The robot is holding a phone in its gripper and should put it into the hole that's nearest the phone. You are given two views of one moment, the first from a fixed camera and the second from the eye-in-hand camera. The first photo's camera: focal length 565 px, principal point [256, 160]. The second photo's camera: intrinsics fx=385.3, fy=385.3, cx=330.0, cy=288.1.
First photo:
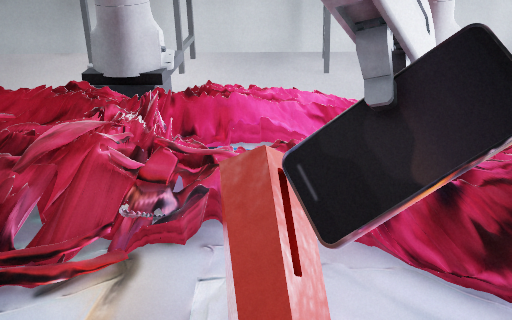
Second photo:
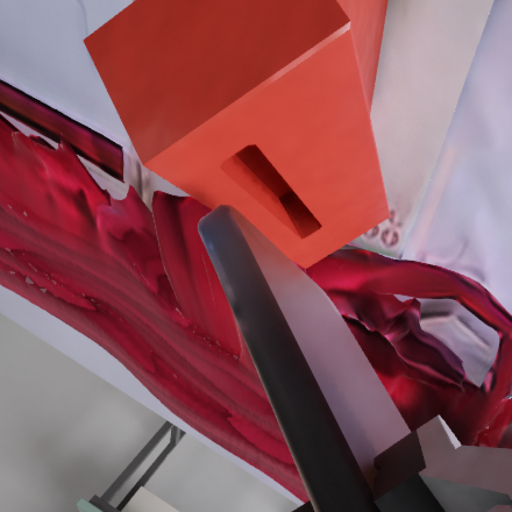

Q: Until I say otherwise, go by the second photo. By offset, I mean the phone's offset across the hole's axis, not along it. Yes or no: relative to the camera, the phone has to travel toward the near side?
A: No
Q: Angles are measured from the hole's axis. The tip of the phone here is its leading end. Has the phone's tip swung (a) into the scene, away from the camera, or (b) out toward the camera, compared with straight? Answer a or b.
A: a
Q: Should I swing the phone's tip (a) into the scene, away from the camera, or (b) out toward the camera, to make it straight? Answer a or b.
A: b
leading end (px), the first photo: [302, 205]
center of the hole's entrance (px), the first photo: [289, 220]
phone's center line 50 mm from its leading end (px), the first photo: [363, 165]
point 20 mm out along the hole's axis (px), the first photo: [313, 213]
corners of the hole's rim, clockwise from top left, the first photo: [277, 166], [285, 170], [302, 277], [294, 276]
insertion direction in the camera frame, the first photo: [-0.82, 0.30, 0.48]
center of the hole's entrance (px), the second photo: [284, 204]
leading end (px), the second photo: [273, 261]
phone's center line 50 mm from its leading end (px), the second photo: [341, 382]
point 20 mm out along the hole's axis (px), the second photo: [309, 249]
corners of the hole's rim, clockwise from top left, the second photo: [216, 166], [253, 141], [323, 226], [301, 240]
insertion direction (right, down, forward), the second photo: [-0.48, -0.85, 0.22]
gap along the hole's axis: 18.3 mm
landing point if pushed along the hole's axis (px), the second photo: [251, 219]
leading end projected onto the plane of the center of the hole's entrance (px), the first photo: [279, 212]
